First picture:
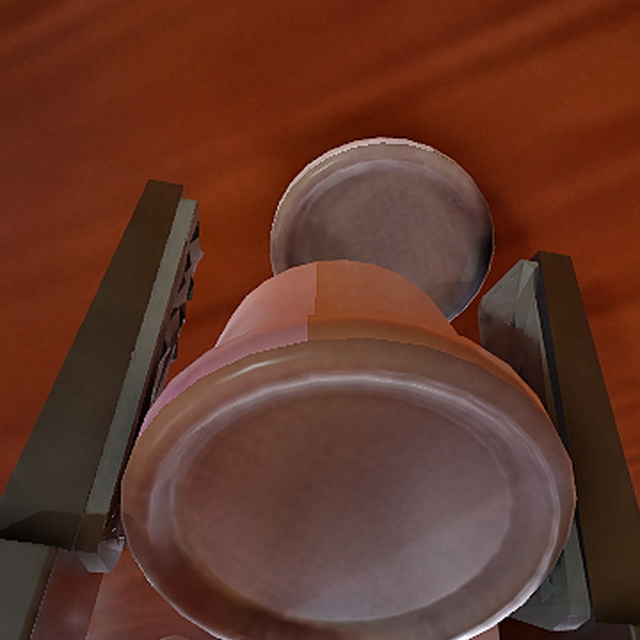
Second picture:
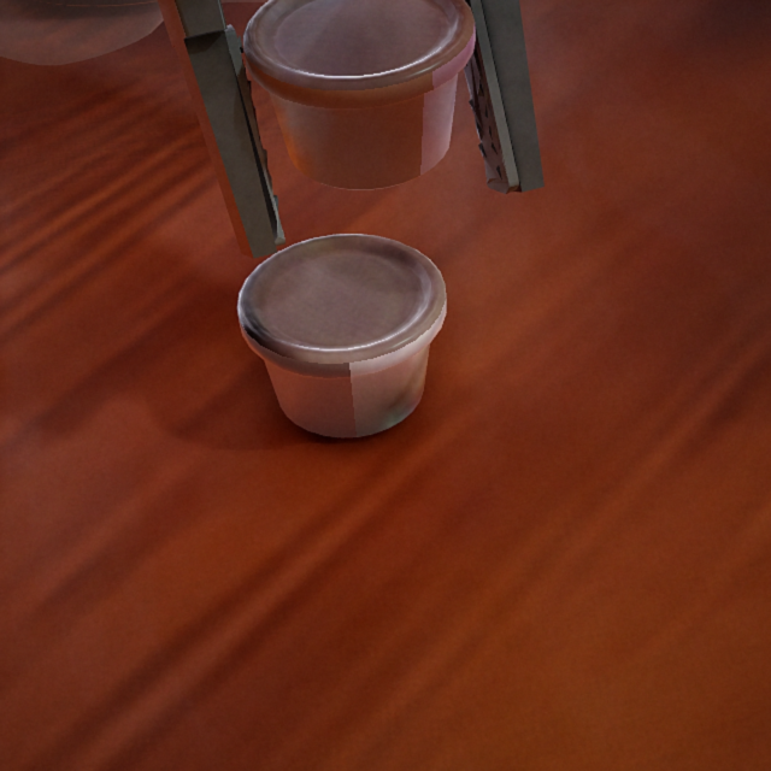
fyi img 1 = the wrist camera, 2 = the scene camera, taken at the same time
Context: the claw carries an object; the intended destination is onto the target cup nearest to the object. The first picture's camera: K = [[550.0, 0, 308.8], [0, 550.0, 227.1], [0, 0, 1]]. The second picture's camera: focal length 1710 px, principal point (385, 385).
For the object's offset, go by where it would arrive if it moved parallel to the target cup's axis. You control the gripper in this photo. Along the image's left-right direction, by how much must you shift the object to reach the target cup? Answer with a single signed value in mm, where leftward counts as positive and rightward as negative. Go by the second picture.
+8.1 mm
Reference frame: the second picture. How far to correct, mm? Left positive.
8.1 mm
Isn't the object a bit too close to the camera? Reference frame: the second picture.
No
